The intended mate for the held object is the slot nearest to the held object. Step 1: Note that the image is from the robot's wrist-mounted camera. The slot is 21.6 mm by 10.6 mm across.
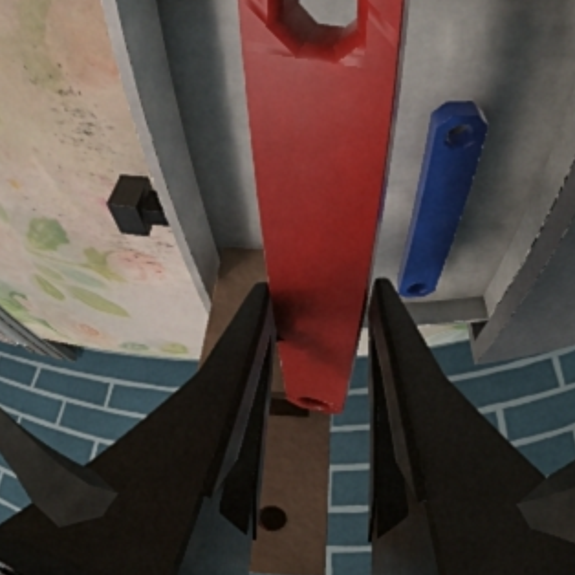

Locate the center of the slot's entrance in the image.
(281, 403)

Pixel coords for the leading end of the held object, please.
(317, 400)

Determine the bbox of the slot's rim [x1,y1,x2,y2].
[251, 389, 310, 417]

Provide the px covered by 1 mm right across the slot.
2.6

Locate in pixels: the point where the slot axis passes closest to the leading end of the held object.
(278, 396)

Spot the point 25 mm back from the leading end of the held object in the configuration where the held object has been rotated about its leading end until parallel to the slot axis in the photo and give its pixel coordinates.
(316, 381)

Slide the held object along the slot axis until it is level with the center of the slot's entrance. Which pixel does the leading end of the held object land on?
(317, 407)

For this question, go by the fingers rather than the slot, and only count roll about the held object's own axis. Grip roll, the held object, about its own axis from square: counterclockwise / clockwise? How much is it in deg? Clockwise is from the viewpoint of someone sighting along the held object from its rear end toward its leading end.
15 degrees clockwise

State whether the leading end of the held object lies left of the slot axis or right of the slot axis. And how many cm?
1.41 cm right

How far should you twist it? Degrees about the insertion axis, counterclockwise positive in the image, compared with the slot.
+15

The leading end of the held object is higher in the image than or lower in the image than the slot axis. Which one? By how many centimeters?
0.13 cm lower

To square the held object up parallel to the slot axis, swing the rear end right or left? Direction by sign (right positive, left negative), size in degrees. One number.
-1

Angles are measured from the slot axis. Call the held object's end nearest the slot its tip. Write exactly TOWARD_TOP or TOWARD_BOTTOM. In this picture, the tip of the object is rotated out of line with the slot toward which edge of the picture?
TOWARD_BOTTOM

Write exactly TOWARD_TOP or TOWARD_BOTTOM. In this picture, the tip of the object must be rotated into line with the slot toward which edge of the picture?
TOWARD_TOP
